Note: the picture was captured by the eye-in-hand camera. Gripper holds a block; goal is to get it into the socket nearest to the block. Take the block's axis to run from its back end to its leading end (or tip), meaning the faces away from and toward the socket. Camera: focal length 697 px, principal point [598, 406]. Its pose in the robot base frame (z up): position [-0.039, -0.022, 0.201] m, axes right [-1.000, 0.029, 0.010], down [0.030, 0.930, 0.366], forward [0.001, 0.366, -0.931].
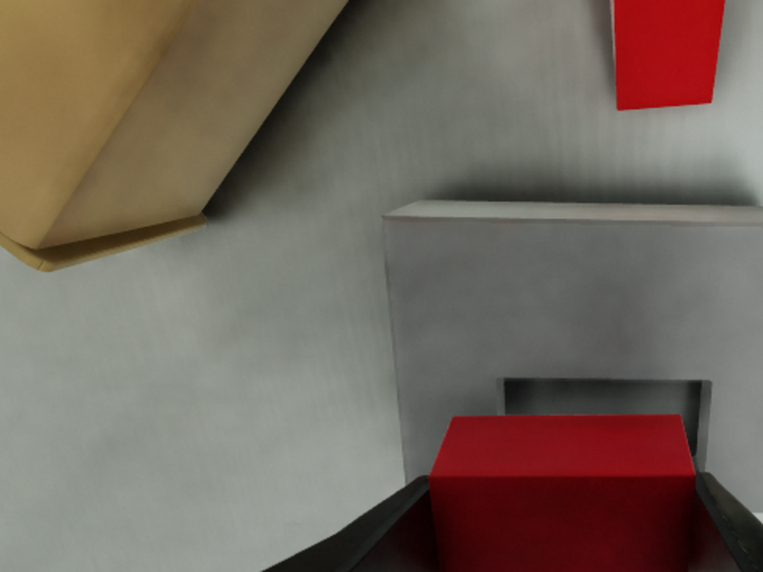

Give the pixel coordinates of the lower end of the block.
[568, 462]
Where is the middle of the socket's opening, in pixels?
[603, 431]
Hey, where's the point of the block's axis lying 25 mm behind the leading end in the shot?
[563, 529]
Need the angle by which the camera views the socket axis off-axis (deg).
24°
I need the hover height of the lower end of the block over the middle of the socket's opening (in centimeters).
1.94 cm
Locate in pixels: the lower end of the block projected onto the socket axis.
[604, 465]
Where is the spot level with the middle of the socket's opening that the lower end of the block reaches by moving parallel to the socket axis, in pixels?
[570, 428]
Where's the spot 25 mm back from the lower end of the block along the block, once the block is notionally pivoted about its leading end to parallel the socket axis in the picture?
[563, 520]
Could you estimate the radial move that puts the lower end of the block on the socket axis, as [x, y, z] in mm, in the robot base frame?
[-8.2, 0.9, 0.0]
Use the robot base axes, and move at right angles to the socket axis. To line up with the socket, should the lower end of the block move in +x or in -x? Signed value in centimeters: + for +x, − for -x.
-0.82
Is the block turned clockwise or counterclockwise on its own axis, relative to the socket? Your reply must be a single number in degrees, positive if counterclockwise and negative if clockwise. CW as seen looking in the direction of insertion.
1
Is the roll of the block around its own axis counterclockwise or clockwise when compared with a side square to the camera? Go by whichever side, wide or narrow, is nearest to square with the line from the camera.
counterclockwise
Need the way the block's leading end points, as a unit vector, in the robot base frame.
[-0.01, -0.09, -1.00]
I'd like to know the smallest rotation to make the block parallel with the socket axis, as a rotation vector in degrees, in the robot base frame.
[5, 0, 0]
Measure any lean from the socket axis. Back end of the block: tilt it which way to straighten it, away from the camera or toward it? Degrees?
Toward the camera, 5°
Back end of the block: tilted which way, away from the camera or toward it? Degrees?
Away from the camera, 5°
